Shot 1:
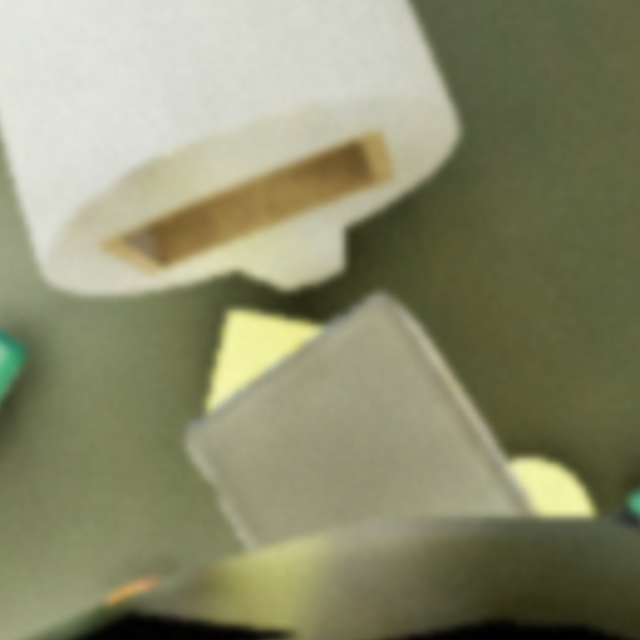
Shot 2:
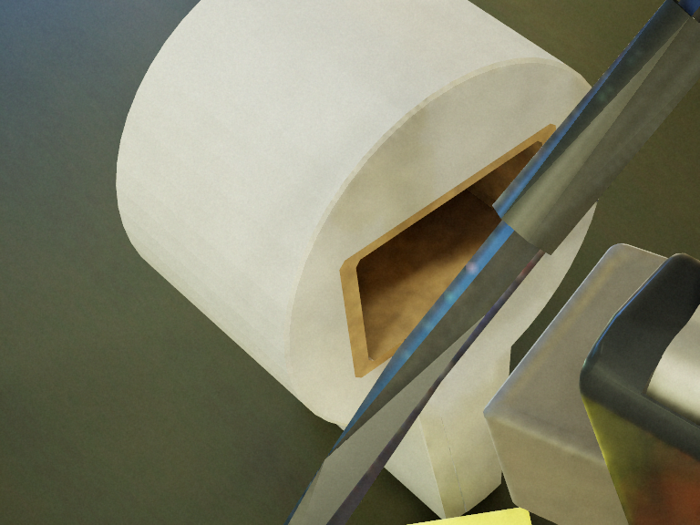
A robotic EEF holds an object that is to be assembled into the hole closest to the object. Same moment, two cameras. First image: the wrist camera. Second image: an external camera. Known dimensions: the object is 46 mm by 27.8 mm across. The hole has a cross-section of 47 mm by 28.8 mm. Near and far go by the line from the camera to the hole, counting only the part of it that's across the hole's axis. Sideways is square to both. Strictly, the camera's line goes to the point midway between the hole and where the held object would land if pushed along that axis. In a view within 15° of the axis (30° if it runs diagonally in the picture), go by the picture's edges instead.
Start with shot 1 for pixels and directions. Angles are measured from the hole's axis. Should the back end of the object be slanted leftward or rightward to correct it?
It should be slanted leftward.

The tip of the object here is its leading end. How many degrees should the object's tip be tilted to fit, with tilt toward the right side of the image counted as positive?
12°

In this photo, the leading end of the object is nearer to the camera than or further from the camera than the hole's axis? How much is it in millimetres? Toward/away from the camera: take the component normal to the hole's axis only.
6 mm further

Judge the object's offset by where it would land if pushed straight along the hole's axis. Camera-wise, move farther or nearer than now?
Nearer

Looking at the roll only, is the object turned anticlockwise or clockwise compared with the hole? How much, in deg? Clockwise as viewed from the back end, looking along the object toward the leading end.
6° anticlockwise

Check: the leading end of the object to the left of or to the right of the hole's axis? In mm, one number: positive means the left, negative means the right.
2

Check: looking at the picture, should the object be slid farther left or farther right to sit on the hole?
Farther right

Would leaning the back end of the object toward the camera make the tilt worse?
Yes

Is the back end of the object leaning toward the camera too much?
Yes
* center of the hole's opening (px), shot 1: [254, 207]
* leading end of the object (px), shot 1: [300, 370]
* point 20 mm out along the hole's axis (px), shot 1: [288, 302]
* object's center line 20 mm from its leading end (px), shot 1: [354, 456]
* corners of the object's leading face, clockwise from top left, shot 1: [177, 431], [381, 286], [412, 317], [233, 442]
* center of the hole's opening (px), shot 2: [455, 251]
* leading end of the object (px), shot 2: [561, 370]
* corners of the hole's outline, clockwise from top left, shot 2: [355, 262], [542, 137], [545, 241], [369, 364]
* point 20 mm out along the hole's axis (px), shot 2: [526, 306]
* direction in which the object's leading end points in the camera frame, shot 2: [-0.77, -0.29, 0.57]
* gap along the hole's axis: 32 mm
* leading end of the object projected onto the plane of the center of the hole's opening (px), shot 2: [445, 279]
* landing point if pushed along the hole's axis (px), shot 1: [246, 219]
